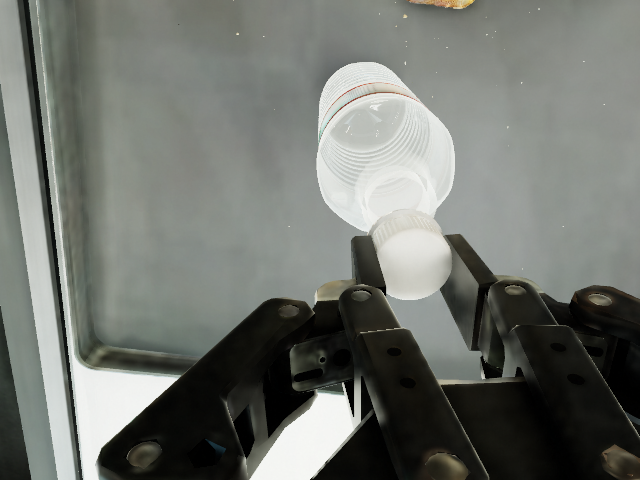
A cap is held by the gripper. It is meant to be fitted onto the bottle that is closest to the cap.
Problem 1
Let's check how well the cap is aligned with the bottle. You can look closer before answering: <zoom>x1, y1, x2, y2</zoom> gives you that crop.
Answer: <zoom>280, 120, 490, 330</zoom>
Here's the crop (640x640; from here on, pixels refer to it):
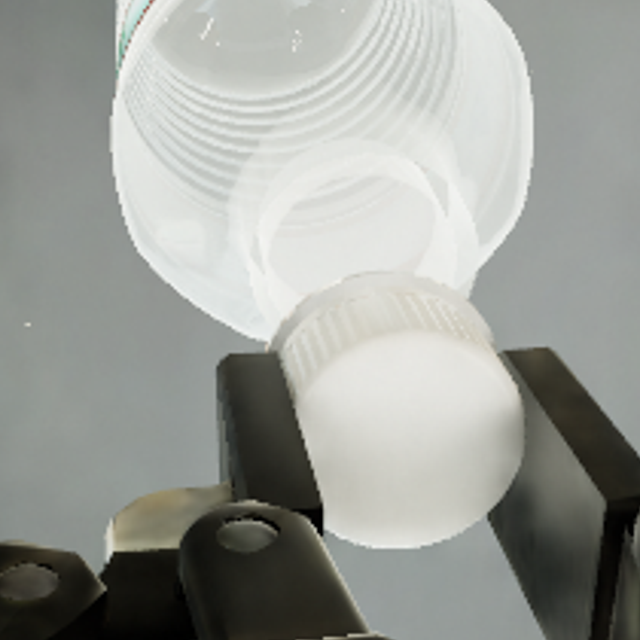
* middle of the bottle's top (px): (360, 265)
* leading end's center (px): (376, 382)
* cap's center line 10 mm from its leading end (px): (394, 420)
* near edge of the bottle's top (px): (333, 178)
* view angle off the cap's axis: 27°
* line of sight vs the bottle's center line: 23°
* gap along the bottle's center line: 9.3 mm
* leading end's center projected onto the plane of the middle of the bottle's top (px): (366, 347)

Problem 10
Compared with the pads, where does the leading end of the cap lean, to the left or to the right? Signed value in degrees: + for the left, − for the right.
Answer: 1

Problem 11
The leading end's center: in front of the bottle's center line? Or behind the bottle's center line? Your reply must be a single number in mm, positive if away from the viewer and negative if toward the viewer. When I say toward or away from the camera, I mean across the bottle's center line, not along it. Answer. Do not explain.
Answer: 10.3

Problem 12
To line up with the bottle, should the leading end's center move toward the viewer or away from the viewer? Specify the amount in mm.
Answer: toward, 10.3 mm

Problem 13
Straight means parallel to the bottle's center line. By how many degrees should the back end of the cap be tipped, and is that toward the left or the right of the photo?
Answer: 4°, toward the left.

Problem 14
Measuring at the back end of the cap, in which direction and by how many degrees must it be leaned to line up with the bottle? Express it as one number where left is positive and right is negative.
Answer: +4°

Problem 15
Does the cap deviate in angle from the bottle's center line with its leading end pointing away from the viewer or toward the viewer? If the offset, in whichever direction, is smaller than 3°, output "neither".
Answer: neither

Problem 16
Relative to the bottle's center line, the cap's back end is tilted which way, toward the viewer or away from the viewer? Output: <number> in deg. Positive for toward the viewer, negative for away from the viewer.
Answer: 1
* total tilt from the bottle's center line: 4°
